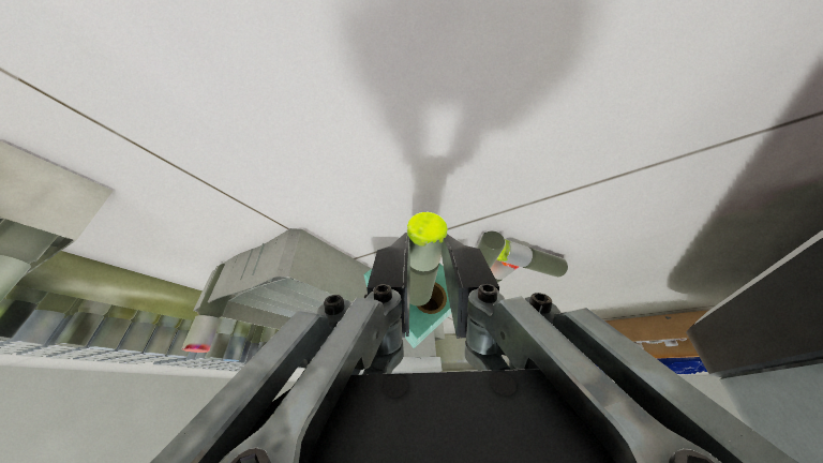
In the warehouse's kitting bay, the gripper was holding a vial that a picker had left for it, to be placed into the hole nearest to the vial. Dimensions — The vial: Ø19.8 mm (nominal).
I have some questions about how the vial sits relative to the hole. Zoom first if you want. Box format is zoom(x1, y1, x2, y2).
zoom(370, 240, 480, 350)
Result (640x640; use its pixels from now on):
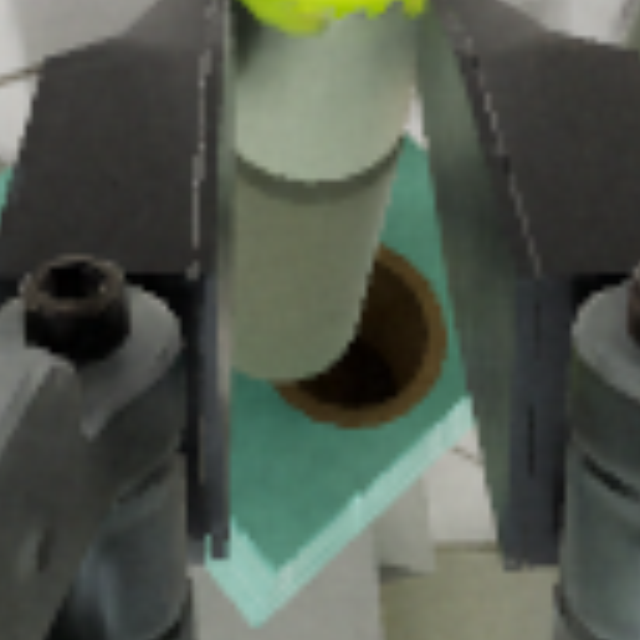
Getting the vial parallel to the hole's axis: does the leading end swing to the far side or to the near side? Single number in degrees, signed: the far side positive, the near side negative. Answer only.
4
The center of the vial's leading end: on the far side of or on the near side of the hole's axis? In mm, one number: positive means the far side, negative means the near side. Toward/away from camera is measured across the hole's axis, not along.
-4.1
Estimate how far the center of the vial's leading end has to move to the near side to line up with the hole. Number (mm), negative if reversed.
-4.1
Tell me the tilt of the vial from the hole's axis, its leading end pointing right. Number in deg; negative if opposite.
2
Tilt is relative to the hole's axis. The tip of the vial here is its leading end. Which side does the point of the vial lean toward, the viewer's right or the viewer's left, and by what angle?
The viewer's right, 2°
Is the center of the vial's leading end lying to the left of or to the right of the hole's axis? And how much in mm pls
left, 9.5 mm
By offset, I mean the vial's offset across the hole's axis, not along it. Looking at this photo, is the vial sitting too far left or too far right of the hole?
It's sitting too far left.
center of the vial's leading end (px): (276, 310)
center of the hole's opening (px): (349, 329)
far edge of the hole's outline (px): (368, 257)
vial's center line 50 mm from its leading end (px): (309, 96)
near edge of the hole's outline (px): (330, 405)
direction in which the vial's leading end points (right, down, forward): [-0.04, 0.61, 0.79]
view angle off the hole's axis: 20°
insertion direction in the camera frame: [-0.05, 0.55, 0.84]
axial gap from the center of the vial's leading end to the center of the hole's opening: 10.2 mm
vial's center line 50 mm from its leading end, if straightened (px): (314, 130)
